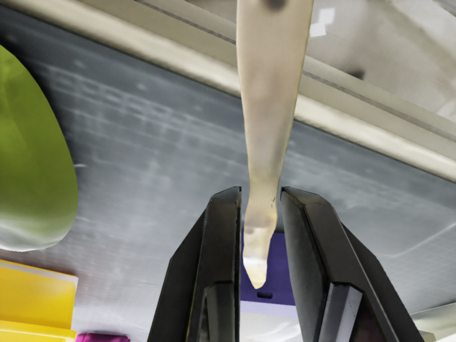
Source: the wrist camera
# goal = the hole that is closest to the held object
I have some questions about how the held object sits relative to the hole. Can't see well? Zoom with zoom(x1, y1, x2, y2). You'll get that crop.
zoom(200, 240, 300, 340)
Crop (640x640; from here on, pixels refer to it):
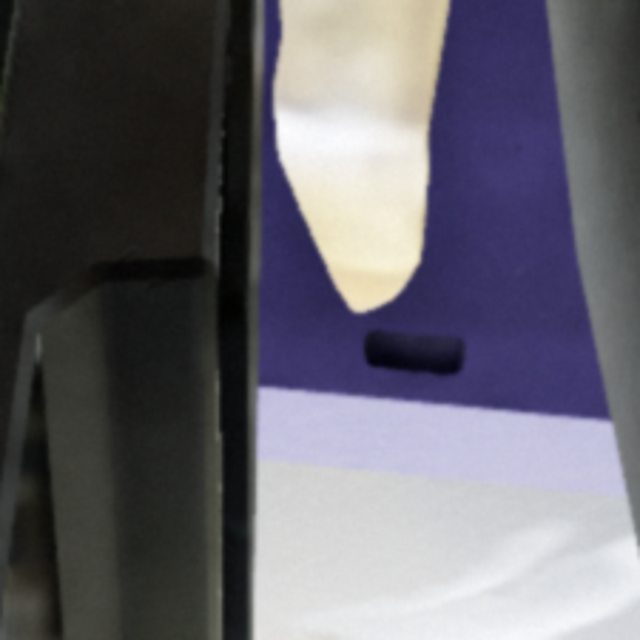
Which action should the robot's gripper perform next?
Twist the held object 3 degrees counterclockwise, as seen from its tail end. Shift the held object 5.5 mm right and 4.3 mm farther from the camera. Then push it straight in.
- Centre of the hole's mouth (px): (415, 353)
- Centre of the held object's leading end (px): (361, 309)
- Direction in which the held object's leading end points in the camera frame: [0.04, 0.67, 0.74]
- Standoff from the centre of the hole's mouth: 19.9 mm
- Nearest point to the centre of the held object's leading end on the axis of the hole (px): (430, 276)
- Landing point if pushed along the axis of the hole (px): (351, 384)
